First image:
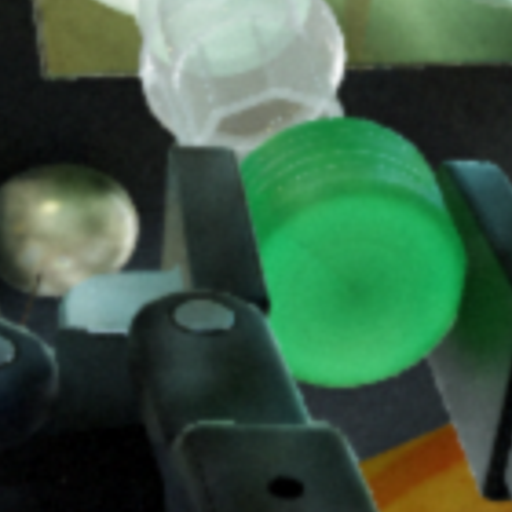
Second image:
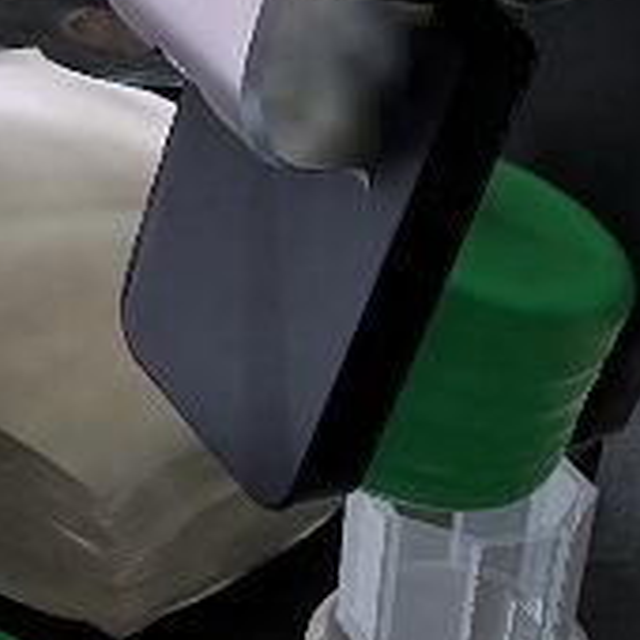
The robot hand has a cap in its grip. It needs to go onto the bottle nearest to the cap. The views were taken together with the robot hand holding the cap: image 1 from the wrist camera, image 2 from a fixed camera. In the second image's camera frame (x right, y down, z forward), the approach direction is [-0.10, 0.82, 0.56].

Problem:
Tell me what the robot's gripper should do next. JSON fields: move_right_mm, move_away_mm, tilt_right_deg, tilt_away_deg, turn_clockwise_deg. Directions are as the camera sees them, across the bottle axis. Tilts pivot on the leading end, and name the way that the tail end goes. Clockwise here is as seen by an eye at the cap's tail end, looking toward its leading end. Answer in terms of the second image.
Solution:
{"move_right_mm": 6.5, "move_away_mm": 1.8, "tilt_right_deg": -14, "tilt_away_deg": 6, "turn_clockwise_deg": 0}
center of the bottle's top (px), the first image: x=271, y=157
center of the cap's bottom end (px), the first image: x=327, y=213
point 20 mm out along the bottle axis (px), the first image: x=308, y=278
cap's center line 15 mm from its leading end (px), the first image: x=348, y=278
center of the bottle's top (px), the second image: x=472, y=481
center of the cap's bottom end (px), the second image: x=397, y=417
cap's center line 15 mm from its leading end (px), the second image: x=466, y=253
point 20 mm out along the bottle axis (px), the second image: x=504, y=246
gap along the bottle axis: 6 mm
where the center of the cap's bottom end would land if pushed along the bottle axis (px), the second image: x=390, y=483
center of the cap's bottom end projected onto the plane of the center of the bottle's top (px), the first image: x=315, y=179
